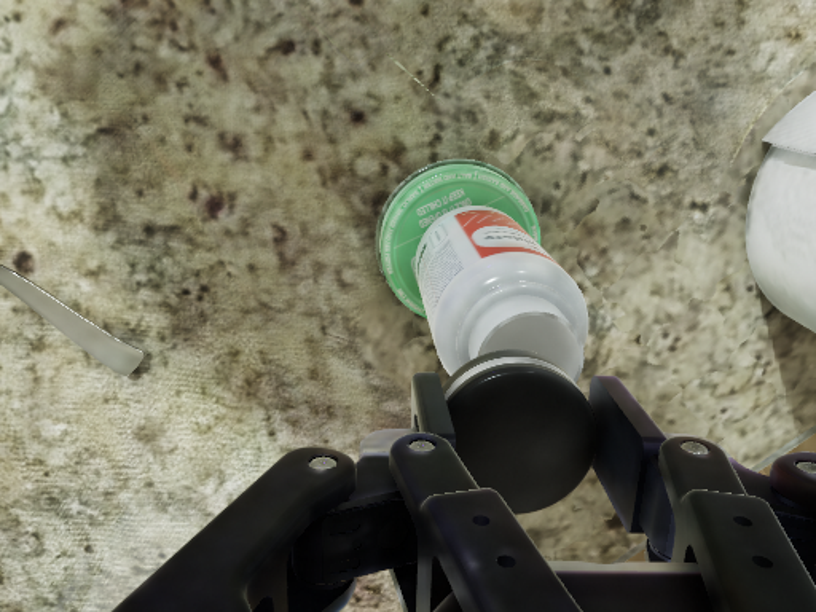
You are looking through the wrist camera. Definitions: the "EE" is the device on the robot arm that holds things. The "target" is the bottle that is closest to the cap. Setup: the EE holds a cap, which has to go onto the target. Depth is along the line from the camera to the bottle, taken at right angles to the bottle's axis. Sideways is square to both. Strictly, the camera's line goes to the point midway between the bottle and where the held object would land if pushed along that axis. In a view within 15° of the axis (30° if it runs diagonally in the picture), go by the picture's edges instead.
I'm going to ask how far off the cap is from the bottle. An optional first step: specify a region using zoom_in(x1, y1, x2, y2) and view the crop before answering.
zoom_in(350, 260, 660, 570)
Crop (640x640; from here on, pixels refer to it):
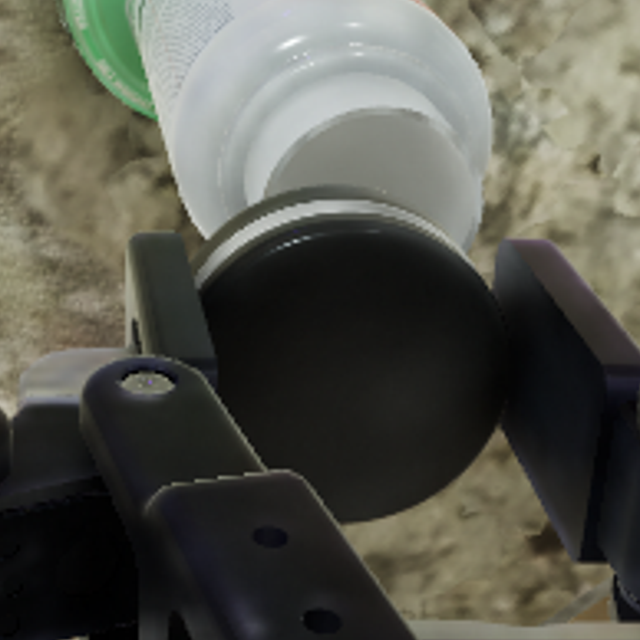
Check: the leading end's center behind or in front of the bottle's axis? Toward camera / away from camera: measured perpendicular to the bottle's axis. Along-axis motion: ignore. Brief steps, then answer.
Leading end at [325, 329], bottle at [372, 212]
Gap along the axis ≈ 19.3 mm
Pushed straight on, it lands at [295, 259]
Its miss has a component of 9.5 px away from the viewer
Scale that way ≈ 6.27 px/mm
Offset = 9.5 / 6.27 = 1.5 mm
Answer: behind
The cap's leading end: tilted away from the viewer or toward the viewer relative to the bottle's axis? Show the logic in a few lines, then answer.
Leading end at [325, 329]
10 mm back along its center line: [339, 366]
If it were straight, that would be at [343, 371]
The difference has a component of 6.4 px toward the viewer
At about 7.04 px/mm, that's 6.4 / 7.04 = 0.9 mm
Its rear end leans asin(0.9 / 10) = 5° that way, so its leading end points away from the viewer
Answer: away
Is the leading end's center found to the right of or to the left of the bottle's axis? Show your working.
Leading end at [325, 329], bottle at [372, 212]
Gap along the axis ≈ 19.3 mm
Pushed straight on, it lands at [295, 259]
Its miss has a component of 90.3 px to the left
Scale that way ≈ 7.16 px/mm
Offset = 90.3 / 7.16 = 12.6 mm
Answer: left
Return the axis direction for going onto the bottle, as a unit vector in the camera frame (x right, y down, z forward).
[-0.08, -0.35, 0.93]
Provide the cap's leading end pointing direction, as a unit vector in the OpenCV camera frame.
[-0.02, -0.28, 0.96]
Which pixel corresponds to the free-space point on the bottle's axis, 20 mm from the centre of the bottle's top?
[412, 280]
